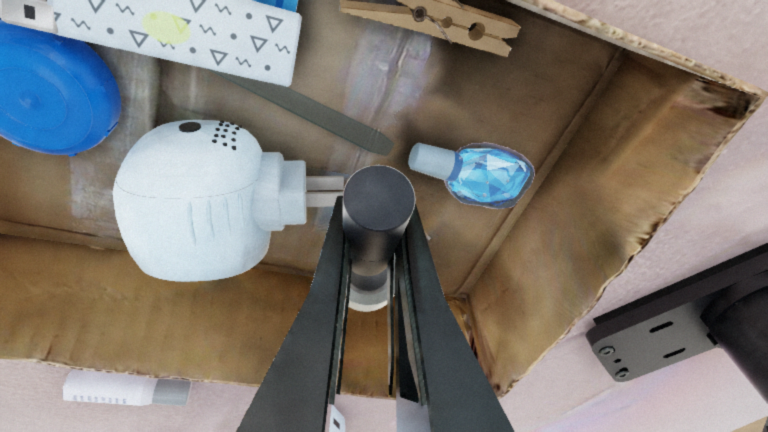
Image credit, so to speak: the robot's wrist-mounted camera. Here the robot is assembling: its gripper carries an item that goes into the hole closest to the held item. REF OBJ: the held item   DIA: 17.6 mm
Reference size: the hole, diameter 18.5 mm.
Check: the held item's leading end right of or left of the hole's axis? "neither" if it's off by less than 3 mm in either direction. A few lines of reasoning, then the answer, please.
Leading end at [367, 251], hole at [368, 269]
Gap along the axis ≈ 30.4 mm
Pushed straight in, it lands at [363, 271]
Its miss has a component of 5.1 px left
Scale that way ≈ 2.38 px/mm
Offset = 5.1 / 2.38 = 2.1 mm
So: neither
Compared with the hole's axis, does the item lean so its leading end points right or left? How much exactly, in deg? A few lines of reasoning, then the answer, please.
Leading end at [367, 251]
50 mm back along its center line: [379, 197]
If it were straight, that would be at [379, 196]
The difference has a component of 0.6 px left
At about 4.1 px/mm, that's 0.6 / 4.1 = 0.1 mm
Its back end leans asin(0.1 / 50) = 0° that way
So: 0°
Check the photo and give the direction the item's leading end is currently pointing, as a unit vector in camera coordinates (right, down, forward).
[-0.09, 0.34, 0.94]
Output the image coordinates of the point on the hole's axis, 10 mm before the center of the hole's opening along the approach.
[369, 263]
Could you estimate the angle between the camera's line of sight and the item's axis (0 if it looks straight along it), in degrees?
16
